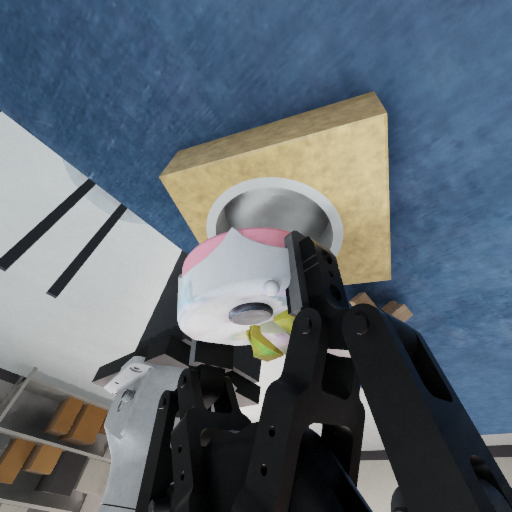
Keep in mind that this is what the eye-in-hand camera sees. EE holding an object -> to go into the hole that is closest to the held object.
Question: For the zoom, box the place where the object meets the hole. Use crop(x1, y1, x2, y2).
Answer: crop(80, 100, 380, 400)
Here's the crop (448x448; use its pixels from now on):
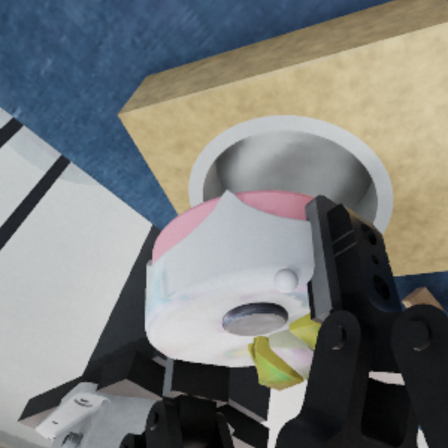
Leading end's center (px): [253, 250]
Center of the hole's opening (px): [288, 207]
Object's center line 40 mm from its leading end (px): [268, 365]
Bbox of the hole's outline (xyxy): [203, 130, 377, 265]
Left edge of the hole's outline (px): [202, 193]
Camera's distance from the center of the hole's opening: 17.4 cm
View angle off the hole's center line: 40.8 degrees
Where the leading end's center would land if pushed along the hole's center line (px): [265, 190]

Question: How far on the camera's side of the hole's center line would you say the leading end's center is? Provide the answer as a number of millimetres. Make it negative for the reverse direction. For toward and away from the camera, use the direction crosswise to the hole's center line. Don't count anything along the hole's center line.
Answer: 7

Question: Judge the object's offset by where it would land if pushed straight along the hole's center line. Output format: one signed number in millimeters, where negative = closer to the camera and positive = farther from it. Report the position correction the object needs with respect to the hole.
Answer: 7

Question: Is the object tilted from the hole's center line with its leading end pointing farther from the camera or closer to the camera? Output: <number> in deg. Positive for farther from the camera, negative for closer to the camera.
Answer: -10.6

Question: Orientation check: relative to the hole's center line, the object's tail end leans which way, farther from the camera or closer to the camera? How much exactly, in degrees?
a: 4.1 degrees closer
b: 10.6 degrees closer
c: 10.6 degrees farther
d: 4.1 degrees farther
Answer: c

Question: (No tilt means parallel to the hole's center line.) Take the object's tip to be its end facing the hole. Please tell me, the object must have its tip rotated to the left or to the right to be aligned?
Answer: To the right.

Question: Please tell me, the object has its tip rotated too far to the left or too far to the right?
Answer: Too far to the left.
